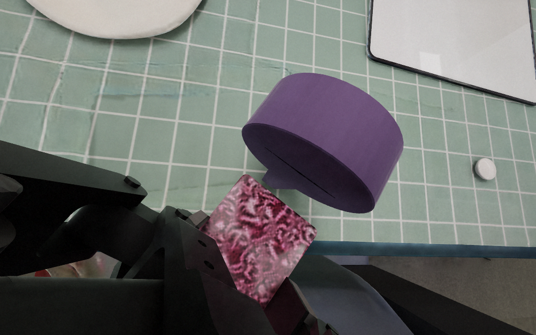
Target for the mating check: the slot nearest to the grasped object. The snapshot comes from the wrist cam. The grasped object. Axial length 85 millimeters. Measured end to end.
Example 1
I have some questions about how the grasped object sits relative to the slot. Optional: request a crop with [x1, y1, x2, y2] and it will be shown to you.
[200, 130, 390, 320]
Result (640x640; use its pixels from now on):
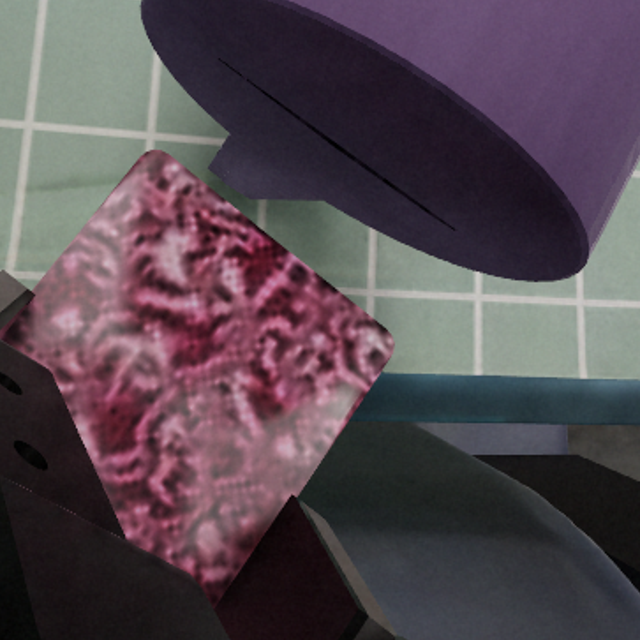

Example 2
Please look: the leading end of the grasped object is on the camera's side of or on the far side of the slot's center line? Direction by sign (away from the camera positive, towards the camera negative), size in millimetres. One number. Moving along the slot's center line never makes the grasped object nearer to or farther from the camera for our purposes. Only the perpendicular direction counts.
-5

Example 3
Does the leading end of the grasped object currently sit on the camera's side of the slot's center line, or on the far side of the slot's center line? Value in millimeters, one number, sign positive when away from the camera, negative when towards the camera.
-5

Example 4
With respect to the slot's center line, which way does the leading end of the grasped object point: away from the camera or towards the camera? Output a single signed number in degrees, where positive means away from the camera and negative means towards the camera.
-3

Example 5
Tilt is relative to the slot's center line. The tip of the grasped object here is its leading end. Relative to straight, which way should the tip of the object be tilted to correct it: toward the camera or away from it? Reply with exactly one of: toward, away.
away

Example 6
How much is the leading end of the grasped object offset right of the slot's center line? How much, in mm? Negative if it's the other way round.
0

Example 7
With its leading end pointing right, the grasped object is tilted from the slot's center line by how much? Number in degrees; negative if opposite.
4

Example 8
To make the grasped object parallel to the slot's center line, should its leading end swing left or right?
left
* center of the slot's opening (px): (337, 147)
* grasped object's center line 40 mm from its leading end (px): (132, 436)
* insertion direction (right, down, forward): [0.55, -0.80, 0.24]
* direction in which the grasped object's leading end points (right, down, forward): [0.61, -0.77, 0.17]
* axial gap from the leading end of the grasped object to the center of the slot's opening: 22 mm
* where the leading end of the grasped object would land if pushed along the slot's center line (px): (342, 140)
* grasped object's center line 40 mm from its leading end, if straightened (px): (145, 450)
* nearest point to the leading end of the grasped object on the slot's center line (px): (275, 244)
